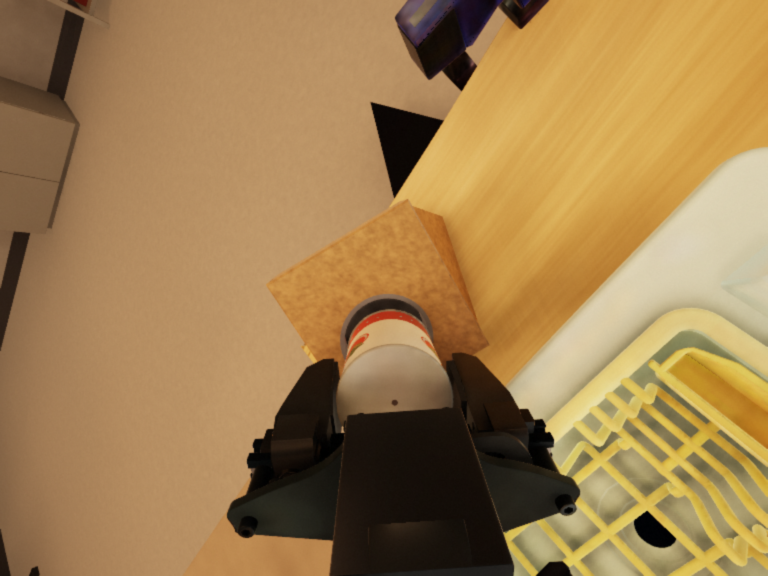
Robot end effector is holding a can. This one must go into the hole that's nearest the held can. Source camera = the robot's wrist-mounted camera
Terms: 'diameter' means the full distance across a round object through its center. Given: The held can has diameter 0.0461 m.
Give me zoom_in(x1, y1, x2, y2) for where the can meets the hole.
zoom_in(300, 230, 480, 410)
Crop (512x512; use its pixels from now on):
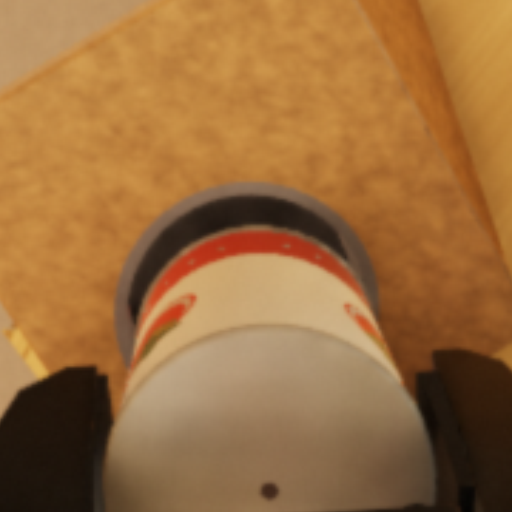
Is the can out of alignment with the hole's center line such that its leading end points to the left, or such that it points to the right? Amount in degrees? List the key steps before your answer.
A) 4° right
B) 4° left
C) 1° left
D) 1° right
Leading end at (257, 344)
50 mm back along its center line: (266, 460)
If it were straight, that would be at (294, 459)
The difference has a component of 26.6 px to the left
At about 6.91 px/mm, that's 26.6 / 6.91 = 3.8 mm
Its back end leans asin(3.8 / 50) = 4° that way, so its leading end points to the right
=> A
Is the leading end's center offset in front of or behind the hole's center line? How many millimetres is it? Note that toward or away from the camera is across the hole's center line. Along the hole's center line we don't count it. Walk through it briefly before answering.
Leading end at (257, 344), hole at (248, 312)
Gap along the axis ≈ 9.9 mm
Pushed straight in, it lands at (251, 327)
Its miss has a component of 15.3 px away from the viewer
Scale that way ≈ 4.84 px/mm
Offset = 15.3 / 4.84 = 3.2 mm
=> behind, 3.2 mm
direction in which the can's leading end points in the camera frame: [-0.01, -0.18, 0.98]
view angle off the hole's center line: 19°
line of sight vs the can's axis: 19°
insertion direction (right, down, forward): [-0.09, -0.18, 0.98]
